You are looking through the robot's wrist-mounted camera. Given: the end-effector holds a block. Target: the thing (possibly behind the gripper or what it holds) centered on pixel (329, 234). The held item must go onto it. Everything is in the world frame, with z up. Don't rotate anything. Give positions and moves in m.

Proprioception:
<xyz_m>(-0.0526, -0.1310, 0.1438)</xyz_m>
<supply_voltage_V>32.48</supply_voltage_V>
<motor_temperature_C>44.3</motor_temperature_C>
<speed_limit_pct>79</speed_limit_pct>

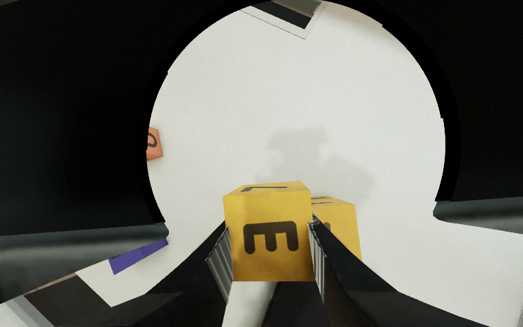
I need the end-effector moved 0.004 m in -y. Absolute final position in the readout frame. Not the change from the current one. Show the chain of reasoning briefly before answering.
Now at (-0.0526, -0.1310, 0.1438)
Move by (0.0000, -0.0040, 0.0000)
x: -0.0526 + 0.0000 = -0.0526
y: -0.1310 - 0.0040 = -0.1350
z: 0.1438 + 0.0000 = 0.1438
Final answer: (-0.0526, -0.1350, 0.1438)
